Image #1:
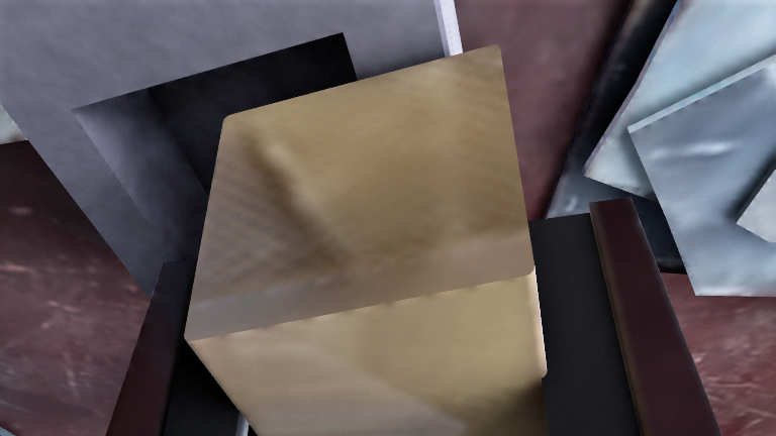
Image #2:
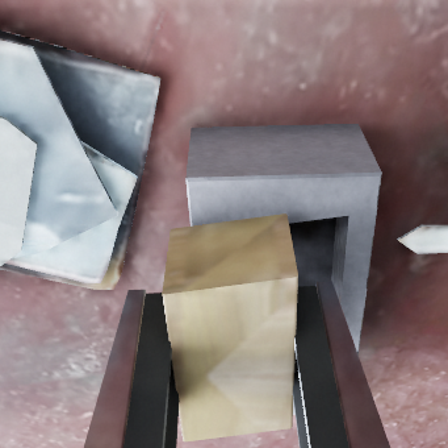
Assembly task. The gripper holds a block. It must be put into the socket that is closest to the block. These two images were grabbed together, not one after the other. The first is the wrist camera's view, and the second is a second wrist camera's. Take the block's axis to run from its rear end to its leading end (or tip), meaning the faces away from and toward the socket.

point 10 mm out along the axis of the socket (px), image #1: (270, 290)
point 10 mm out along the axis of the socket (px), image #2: (290, 323)
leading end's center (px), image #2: (232, 299)
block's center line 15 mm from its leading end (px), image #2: (233, 333)
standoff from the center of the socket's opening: 1 mm
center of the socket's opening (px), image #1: (277, 226)
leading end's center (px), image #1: (402, 231)
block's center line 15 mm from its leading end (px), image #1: (405, 332)
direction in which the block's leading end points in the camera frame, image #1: [-0.01, -0.76, 0.65]
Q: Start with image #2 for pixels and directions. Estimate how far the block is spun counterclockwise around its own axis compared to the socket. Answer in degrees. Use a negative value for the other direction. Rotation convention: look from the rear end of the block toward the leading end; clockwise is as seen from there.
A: -0.1
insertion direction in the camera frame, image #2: [-0.07, -0.63, 0.78]
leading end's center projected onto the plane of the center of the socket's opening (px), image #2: (232, 296)
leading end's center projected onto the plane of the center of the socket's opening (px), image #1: (402, 223)
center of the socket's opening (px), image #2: (287, 301)
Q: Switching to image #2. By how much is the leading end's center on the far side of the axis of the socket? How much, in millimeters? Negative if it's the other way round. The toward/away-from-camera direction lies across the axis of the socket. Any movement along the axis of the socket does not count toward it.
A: -4
